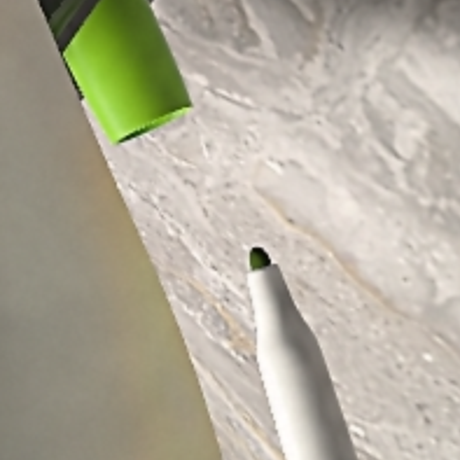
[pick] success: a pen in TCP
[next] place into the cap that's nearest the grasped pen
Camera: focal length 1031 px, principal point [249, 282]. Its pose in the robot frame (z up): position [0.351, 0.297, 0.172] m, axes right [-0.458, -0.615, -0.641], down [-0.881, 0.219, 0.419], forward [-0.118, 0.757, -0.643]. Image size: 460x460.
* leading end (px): [255, 246]
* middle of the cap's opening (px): [153, 125]
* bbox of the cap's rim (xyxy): [117, 108, 188, 142]
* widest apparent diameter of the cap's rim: 78 px
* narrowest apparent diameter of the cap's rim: 7 px
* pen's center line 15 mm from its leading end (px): [291, 362]
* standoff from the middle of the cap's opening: 18 mm
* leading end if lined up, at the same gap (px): [219, 263]
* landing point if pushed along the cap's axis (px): [189, 108]
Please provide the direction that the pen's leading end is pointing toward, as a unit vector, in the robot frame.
[0.98, -0.08, -0.15]
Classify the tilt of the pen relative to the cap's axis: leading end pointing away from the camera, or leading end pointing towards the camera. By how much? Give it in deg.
0.6 degrees away
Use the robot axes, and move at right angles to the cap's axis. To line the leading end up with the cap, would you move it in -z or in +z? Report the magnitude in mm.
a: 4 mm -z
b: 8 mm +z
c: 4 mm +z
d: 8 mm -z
c
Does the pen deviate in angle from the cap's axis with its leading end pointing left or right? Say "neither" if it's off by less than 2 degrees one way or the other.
right
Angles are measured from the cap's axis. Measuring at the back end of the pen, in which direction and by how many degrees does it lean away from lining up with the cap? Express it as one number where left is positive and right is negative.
+8.1°
